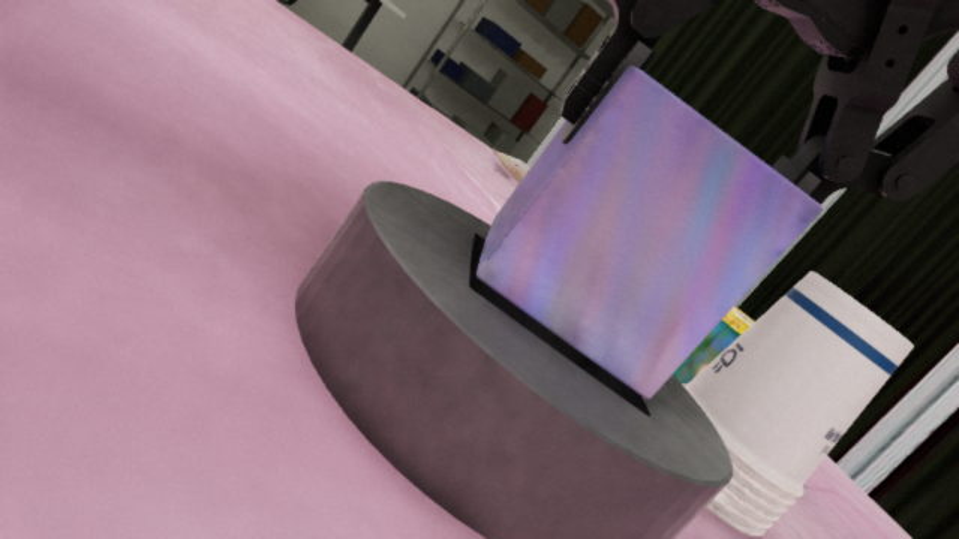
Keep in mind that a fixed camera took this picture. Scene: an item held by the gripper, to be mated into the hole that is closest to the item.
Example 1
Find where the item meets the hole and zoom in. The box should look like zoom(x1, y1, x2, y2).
zoom(320, 0, 820, 500)
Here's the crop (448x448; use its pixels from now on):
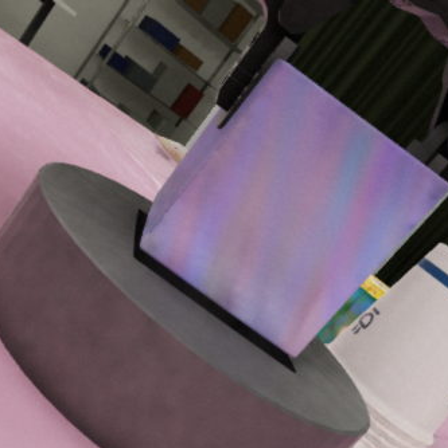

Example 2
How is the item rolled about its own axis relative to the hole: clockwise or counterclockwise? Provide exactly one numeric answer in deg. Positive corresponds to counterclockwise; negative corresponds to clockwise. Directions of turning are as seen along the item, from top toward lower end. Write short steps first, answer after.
Across its lower end, its midline runs from (145, 217) to (285, 316)
Matched to the hole, that would run from (145, 218) to (285, 315)
So it's rolled about 2° clockwise
Final answer: -2

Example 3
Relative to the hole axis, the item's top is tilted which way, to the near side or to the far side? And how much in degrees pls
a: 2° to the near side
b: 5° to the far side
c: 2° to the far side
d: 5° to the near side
d

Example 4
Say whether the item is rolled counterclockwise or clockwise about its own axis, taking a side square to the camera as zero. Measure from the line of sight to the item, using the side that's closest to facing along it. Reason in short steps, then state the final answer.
Across its lower end, its midline runs from (145, 217) to (285, 316)
Square to the camera, that would run from (149, 213) to (285, 323)
So it's rolled about 12° counterclockwise
Final answer: counterclockwise

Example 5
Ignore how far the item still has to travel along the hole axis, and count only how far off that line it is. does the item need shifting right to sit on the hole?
yes

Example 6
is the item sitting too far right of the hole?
no
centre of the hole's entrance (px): (208, 281)
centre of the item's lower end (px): (216, 267)
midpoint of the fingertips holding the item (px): (297, 173)
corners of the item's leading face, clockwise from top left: (155, 195), (278, 283), (294, 360), (132, 246)
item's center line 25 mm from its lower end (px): (255, 219)
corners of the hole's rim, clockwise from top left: (138, 208), (265, 299), (296, 374), (128, 255)
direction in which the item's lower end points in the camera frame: [-0.57, 0.76, 0.33]
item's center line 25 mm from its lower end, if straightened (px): (256, 218)
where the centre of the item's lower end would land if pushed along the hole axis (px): (206, 279)
